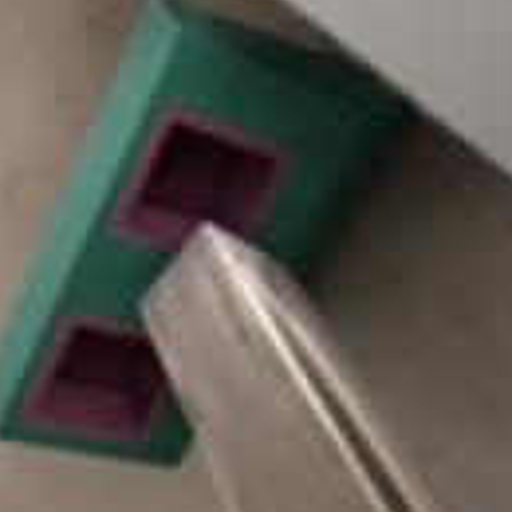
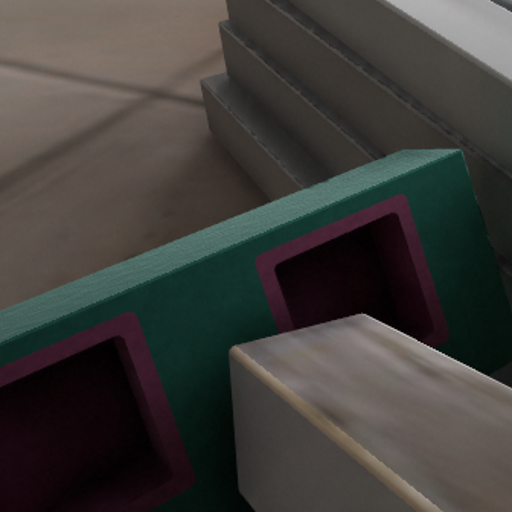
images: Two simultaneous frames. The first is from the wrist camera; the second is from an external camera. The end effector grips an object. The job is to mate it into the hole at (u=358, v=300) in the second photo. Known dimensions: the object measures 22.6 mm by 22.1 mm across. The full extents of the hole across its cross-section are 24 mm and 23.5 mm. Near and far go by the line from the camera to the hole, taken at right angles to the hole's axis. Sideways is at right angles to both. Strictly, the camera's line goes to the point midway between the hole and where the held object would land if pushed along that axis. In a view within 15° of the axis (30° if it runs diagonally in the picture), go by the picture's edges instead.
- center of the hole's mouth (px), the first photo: (202, 192)
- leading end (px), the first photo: (214, 287)
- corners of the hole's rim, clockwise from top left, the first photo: (172, 119), (280, 160), (229, 257), (122, 225)
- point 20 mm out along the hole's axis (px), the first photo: (228, 239)
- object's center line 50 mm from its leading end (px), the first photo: (307, 449)
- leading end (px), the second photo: (305, 399)
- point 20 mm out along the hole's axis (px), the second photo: (411, 318)
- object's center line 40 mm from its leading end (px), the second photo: (428, 497)
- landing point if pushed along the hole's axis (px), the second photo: (288, 388)
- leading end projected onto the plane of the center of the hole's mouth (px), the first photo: (205, 268)
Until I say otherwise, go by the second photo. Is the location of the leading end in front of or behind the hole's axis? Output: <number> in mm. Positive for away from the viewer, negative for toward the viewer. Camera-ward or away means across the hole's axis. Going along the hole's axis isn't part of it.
-4
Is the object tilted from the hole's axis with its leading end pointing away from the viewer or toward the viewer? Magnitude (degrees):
toward, 3°
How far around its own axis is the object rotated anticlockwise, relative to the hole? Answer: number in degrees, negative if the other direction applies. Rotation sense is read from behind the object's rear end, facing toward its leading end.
-13
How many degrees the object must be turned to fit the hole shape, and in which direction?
13° counterclockwise
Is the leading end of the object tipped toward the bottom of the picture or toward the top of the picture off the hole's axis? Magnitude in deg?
up, 3°
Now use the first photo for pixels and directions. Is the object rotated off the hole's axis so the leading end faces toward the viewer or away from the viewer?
toward
